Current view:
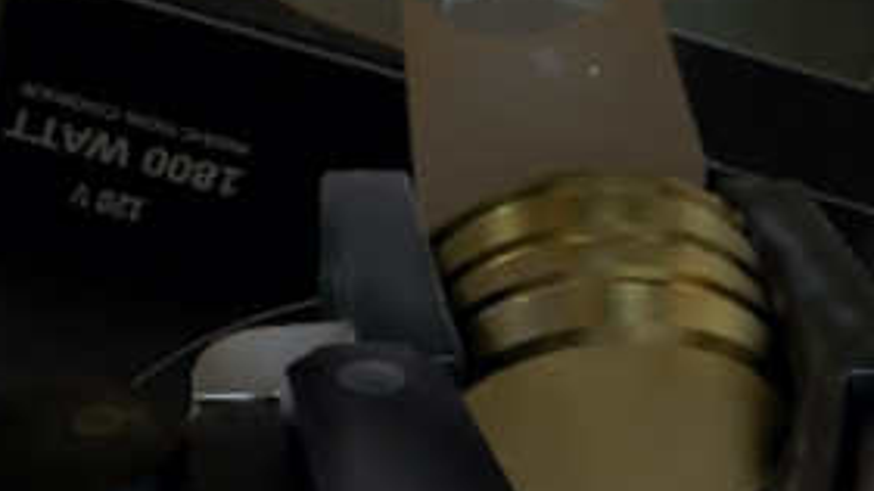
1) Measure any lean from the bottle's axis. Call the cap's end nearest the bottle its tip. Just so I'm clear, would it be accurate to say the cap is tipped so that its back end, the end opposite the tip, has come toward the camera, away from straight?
No
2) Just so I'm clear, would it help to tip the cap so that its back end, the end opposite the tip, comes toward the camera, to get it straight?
Yes
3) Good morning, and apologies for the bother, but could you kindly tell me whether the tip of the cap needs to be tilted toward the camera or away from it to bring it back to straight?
Away
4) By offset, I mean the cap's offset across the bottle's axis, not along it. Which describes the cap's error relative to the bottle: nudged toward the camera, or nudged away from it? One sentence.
It's nudged away from the camera.
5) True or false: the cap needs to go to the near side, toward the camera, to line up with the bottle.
True
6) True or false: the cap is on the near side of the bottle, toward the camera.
False
